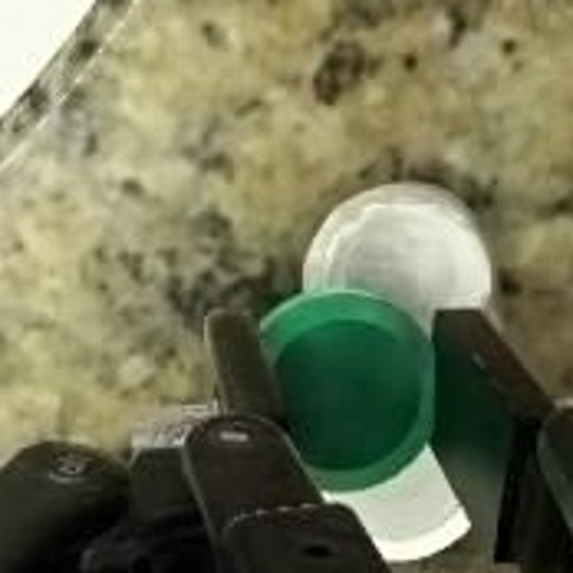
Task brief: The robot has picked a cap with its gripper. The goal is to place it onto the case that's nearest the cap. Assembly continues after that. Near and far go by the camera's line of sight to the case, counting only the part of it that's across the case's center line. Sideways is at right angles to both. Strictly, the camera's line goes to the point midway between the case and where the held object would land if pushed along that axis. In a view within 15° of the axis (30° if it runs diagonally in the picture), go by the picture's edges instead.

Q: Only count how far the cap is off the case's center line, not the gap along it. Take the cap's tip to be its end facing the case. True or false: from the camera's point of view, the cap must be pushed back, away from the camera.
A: False

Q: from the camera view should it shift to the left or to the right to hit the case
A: to the right

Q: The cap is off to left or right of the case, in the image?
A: Left

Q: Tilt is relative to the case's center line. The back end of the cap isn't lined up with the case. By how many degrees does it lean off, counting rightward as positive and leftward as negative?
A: +7°

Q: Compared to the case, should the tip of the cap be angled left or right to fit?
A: Right.
